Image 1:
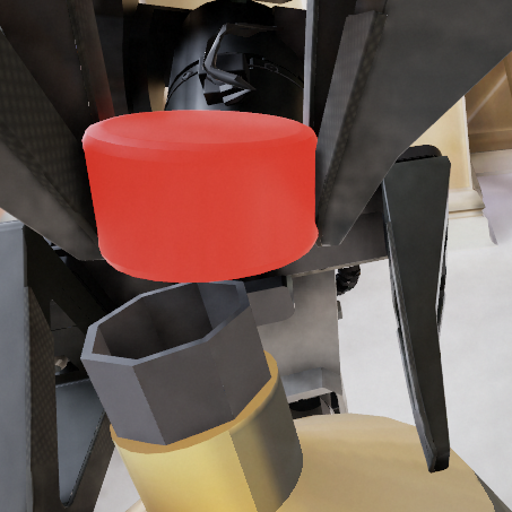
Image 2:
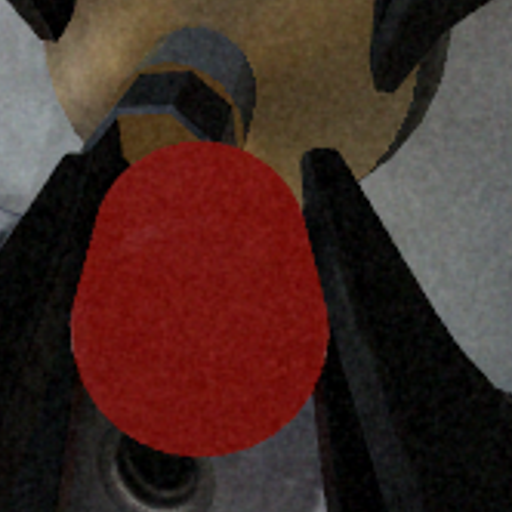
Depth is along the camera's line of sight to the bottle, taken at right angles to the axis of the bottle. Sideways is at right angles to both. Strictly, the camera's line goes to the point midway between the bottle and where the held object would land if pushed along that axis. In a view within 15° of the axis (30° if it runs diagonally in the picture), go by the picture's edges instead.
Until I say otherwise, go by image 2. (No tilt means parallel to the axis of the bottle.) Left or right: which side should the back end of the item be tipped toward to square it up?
Left

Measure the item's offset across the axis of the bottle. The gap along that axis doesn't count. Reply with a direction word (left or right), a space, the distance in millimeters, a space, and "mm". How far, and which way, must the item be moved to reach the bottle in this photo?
left 11 mm

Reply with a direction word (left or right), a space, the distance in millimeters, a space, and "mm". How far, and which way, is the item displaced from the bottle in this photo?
right 11 mm

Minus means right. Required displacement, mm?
11 mm
